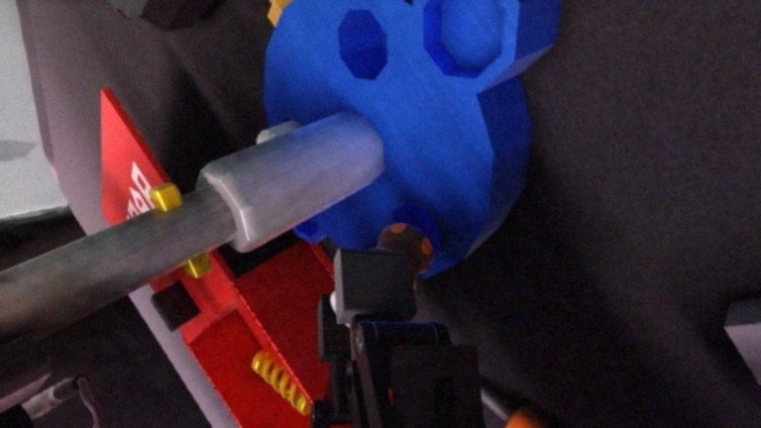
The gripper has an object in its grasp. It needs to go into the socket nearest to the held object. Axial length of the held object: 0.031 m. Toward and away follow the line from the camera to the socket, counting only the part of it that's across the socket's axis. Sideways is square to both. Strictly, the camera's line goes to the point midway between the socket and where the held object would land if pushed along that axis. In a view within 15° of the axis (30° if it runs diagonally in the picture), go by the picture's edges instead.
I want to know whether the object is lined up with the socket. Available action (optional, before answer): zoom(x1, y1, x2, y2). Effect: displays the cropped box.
zoom(390, 190, 490, 290)
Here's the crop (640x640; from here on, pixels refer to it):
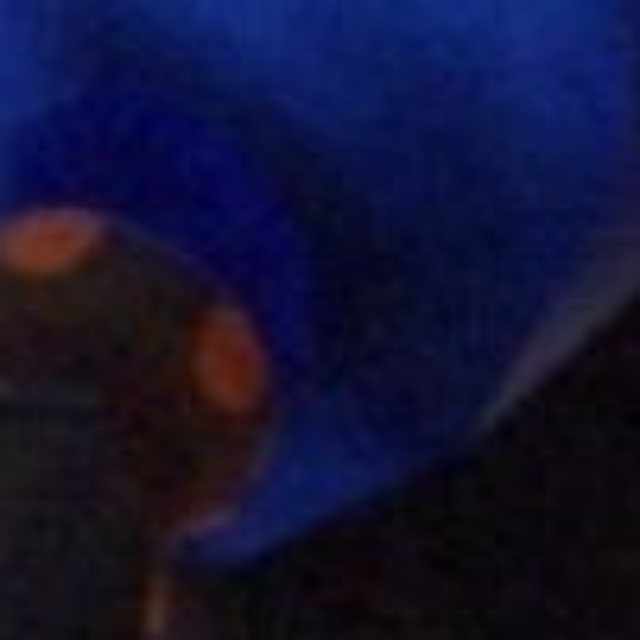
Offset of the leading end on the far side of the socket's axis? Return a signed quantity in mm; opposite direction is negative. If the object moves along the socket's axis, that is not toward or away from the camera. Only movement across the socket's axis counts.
-1
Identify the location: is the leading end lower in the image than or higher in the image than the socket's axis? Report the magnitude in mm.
Lower, 3 mm
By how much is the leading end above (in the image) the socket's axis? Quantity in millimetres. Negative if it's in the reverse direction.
-3
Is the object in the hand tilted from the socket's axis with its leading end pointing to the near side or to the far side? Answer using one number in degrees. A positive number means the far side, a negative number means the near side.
2
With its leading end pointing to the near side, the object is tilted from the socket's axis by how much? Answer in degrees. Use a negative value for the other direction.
-2
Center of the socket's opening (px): (155, 252)
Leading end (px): (123, 341)
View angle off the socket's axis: 49°
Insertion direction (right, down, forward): [0.66, -0.42, 0.63]
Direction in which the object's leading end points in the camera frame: [0.49, -0.57, 0.65]
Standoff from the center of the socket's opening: 6 mm
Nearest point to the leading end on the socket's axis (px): (79, 308)
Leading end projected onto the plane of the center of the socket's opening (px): (198, 284)
